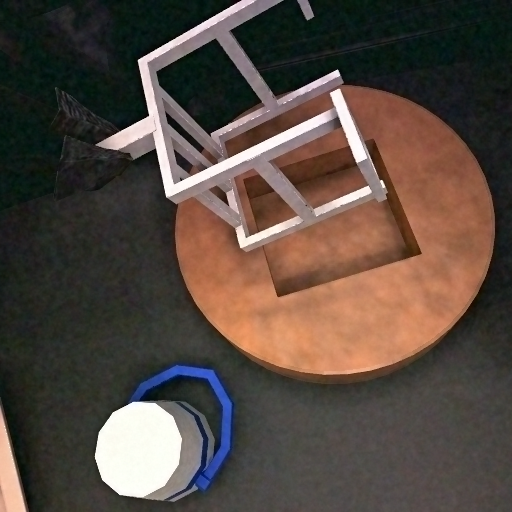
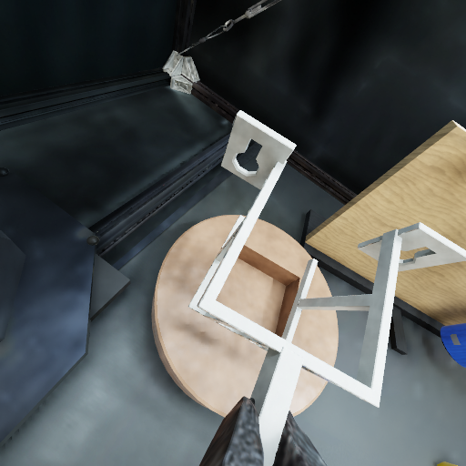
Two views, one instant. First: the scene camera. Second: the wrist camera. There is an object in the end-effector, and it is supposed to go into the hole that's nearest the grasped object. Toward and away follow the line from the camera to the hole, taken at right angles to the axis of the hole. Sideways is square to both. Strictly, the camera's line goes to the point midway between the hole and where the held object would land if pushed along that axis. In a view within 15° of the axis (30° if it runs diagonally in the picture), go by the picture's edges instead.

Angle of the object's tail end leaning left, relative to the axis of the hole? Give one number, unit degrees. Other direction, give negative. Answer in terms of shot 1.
+15

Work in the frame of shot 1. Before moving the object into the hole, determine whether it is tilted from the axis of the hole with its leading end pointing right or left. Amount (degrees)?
Right, 15 deg
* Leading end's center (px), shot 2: (257, 282)
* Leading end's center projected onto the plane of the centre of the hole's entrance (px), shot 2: (238, 295)
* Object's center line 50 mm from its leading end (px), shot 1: (253, 111)
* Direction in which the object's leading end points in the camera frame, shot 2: [-0.25, 0.33, 0.91]
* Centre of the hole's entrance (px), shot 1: (327, 214)
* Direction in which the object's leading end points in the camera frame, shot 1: [0.40, 0.28, 0.88]

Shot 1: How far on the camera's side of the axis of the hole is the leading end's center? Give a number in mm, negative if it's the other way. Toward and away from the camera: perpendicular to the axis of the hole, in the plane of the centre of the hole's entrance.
-13.4

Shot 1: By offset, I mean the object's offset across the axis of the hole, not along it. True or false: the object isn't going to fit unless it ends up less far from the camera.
True

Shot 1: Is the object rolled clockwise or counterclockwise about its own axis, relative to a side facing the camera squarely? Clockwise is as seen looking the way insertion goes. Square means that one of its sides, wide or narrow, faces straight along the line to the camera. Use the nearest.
Clockwise
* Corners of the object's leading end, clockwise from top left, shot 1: (215, 139), (341, 77), (388, 193), (245, 252)
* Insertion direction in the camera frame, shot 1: [0.15, 0.35, 0.92]
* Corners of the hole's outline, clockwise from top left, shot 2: (237, 240), (300, 277), (284, 360), (201, 315)
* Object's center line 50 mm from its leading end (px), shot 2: (293, 270)

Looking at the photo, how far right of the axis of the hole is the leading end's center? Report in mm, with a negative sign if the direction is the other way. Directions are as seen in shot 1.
-13.7

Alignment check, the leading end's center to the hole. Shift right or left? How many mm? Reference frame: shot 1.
Right, 13.7 mm

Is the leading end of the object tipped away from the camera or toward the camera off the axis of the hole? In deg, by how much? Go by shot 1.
Away, 2 deg

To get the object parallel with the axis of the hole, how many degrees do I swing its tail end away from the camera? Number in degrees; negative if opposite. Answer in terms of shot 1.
+2
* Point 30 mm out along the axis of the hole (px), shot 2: (276, 282)
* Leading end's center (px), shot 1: (294, 163)
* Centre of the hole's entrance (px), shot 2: (258, 293)
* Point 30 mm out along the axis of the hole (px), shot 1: (325, 188)
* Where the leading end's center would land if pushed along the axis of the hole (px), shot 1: (299, 195)
